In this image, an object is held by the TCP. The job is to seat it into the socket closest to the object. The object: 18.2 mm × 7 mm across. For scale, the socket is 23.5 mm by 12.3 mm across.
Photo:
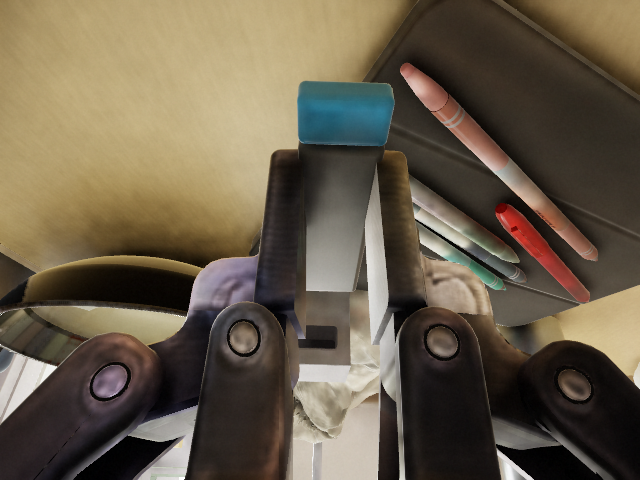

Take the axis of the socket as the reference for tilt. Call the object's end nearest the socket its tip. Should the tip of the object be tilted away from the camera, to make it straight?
Yes
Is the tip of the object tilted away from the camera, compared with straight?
No
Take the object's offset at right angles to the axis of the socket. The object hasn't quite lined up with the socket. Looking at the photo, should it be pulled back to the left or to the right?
It should be pulled back to the left.
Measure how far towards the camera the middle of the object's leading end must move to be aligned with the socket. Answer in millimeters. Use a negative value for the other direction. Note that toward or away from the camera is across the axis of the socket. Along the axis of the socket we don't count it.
-8
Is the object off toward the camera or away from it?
toward
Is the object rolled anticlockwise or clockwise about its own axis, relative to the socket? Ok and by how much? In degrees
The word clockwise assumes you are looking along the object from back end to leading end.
Anticlockwise, 0.5 deg
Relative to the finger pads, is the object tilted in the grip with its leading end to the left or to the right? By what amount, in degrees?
Left, 1.2 deg
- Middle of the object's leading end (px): (328, 283)
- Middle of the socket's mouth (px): (315, 336)
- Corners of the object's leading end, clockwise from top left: (301, 274), (355, 275), (355, 293), (300, 292)
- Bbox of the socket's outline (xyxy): [292, 324, 337, 348]
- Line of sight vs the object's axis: 30.3 deg
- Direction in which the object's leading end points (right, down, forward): [-0.03, 0.60, 0.80]
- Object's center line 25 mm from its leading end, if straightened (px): (331, 245)
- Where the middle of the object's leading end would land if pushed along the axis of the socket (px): (322, 352)
